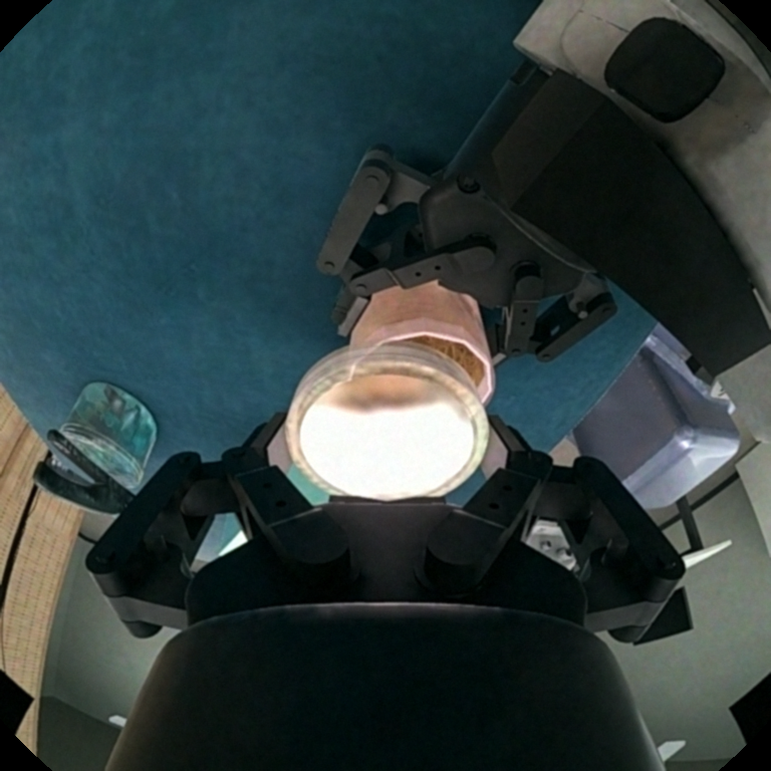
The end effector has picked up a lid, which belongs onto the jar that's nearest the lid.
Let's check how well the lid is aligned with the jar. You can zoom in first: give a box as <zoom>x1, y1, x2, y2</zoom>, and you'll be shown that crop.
<zoom>230, 240, 610, 620</zoom>
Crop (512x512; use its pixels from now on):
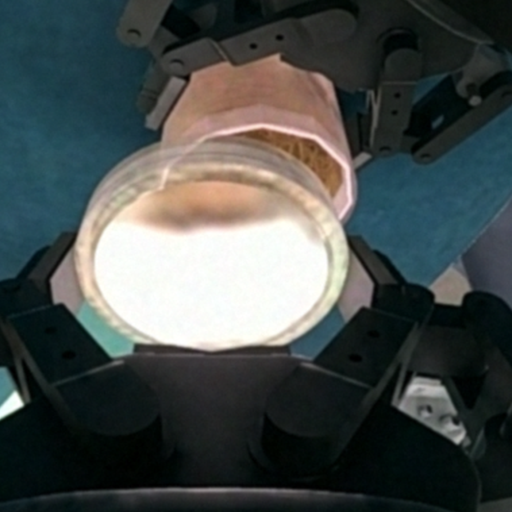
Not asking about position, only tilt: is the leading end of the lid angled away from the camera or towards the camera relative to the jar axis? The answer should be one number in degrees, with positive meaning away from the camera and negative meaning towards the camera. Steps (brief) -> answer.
Leading end at (211, 248)
10 mm back along its center line: (211, 269)
If it were straight, that would be at (211, 274)
The difference has a component of 3.6 px towards the camera
At about 1.81 px/mm, that's 3.6 / 1.81 = 2.0 mm
Its rear end leans asin(2.0 / 10) = 12° that way, so its leading end points away from the camera
Answer: 12
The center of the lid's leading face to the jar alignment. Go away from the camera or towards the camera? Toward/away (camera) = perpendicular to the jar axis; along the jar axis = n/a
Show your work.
Leading end at (211, 248), jar at (252, 203)
Gap along the axis ≈ 29.2 mm
Pushed straight on, it lands at (211, 183)
Its miss has a component of 20.8 px towards the camera
Scale that way ≈ 1.84 px/mm
Offset = 20.8 / 1.84 = 11.3 mm
Answer: away
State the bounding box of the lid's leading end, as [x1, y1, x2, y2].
[84, 133, 339, 328]
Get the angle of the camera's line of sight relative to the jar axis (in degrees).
48
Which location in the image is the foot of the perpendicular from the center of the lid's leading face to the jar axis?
(257, 266)
